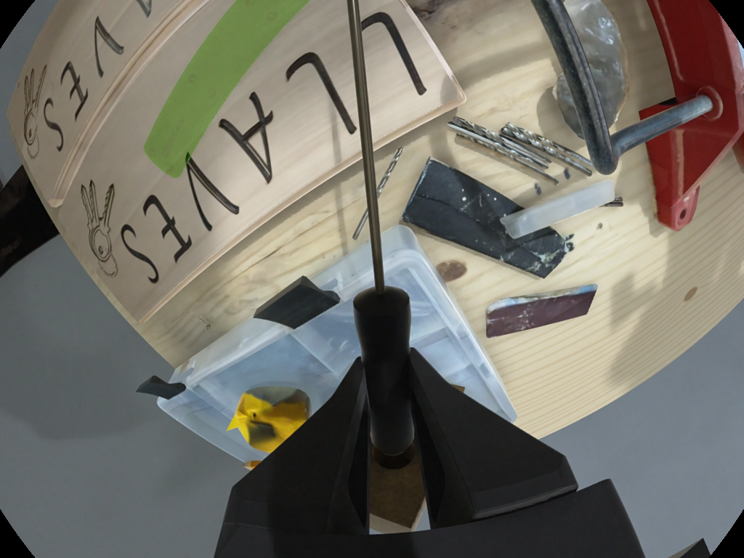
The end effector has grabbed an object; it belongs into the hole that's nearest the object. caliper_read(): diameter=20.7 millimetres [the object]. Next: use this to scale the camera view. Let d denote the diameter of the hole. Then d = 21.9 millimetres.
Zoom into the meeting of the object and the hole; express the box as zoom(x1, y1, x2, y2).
zoom(340, 330, 540, 530)
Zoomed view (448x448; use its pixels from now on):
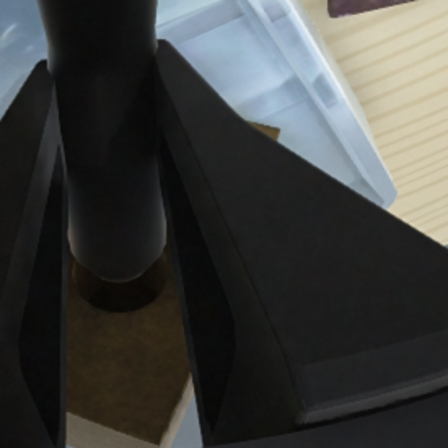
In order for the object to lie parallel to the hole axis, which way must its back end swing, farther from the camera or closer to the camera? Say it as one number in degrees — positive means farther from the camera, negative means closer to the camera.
-3
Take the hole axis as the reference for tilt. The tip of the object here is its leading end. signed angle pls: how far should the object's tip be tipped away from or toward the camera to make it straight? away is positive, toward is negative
+3°
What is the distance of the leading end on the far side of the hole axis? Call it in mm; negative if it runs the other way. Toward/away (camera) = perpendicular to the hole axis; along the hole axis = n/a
1.6
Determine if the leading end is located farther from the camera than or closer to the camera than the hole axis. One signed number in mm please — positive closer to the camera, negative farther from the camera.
-1.6
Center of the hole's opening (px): [120, 270]
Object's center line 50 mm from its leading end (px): [106, 113]
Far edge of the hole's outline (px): [117, 230]
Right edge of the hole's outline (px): [168, 265]
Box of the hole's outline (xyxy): [72, 230, 168, 312]
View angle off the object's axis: 30°
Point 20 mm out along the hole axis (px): [117, 229]
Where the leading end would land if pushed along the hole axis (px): [119, 264]
